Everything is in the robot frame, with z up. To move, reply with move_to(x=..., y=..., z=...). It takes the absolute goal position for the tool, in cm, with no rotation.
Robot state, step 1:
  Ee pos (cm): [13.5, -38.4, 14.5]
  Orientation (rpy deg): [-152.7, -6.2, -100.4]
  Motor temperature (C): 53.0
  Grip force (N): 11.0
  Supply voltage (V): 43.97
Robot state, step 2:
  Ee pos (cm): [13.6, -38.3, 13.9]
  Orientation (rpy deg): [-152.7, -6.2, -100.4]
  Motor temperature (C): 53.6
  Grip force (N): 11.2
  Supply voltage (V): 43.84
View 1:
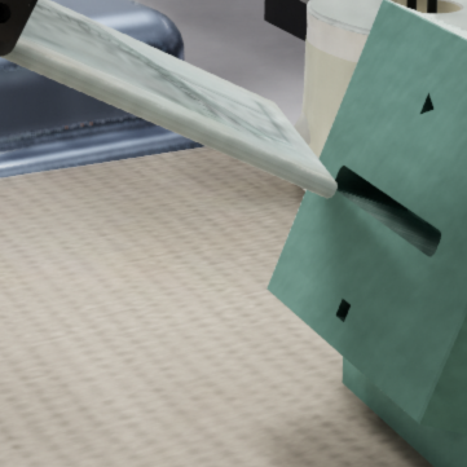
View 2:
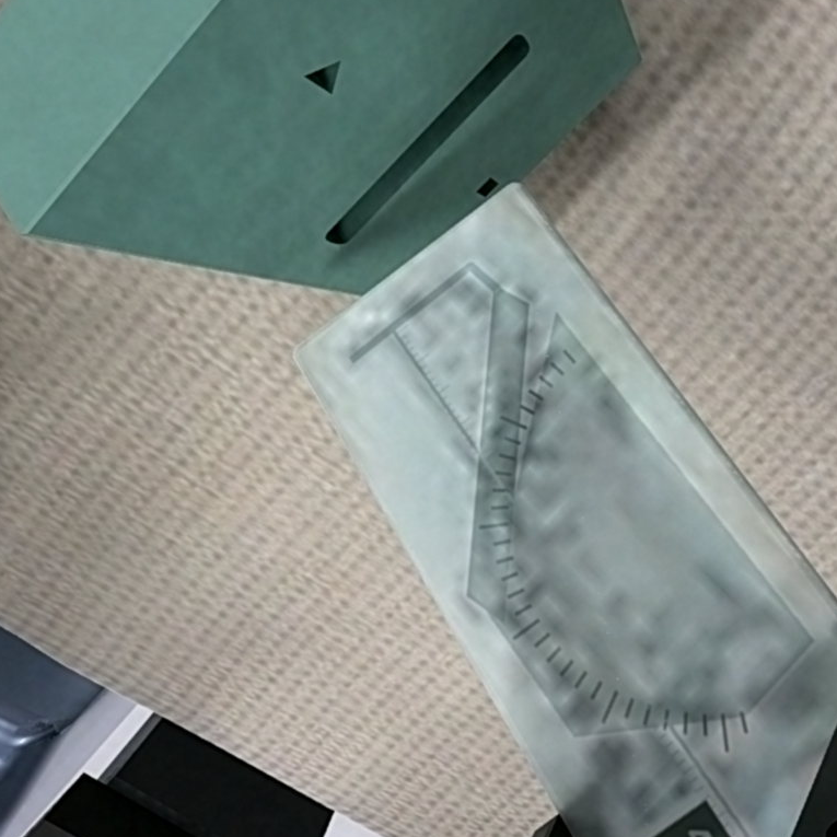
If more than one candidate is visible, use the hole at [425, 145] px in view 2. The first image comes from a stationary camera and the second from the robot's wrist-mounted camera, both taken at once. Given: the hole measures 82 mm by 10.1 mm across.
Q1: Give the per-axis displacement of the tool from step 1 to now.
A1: [0.1, 0.1, -0.6]
